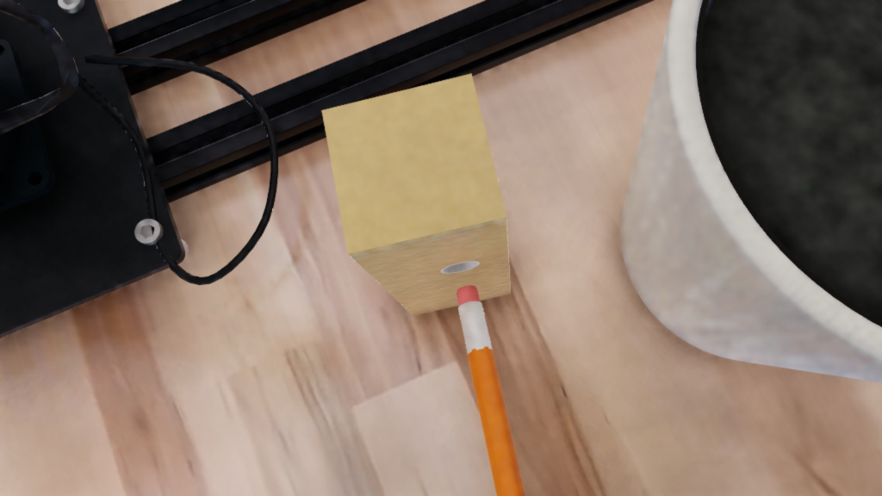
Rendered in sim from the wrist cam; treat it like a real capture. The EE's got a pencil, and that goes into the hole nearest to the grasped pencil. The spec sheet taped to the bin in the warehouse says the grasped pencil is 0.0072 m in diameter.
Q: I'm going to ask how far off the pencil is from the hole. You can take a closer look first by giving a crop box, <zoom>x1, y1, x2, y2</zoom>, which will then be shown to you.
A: <zoom>370, 220, 550, 400</zoom>
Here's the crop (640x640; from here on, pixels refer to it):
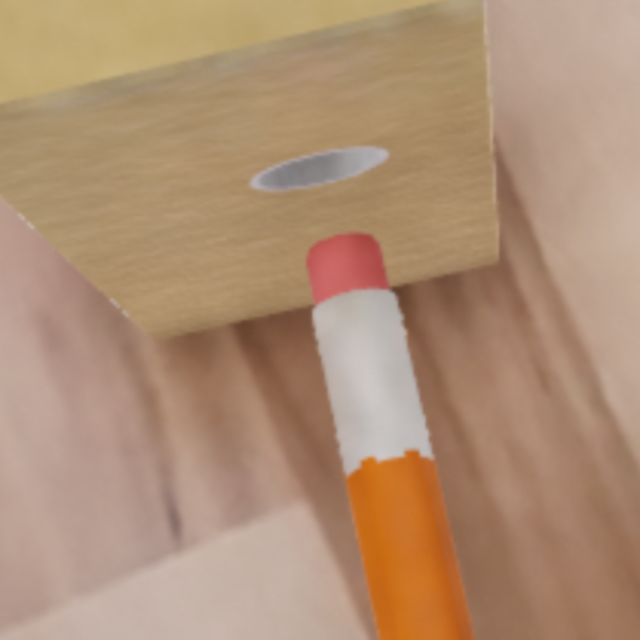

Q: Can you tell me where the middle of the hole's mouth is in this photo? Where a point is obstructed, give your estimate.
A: [319, 169]

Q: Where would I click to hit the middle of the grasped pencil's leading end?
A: [340, 243]

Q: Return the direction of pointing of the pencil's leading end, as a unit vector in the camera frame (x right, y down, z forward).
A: [-0.18, -0.89, 0.41]

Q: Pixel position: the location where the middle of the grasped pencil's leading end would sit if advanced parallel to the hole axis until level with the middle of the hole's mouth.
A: [323, 167]

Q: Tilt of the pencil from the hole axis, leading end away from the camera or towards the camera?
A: away

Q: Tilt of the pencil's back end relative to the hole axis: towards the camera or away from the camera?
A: towards

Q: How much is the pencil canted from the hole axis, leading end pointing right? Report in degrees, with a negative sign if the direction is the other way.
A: 0

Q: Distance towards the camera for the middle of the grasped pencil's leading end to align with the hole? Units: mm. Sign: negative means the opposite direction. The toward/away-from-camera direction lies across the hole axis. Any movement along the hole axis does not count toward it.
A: -0.4
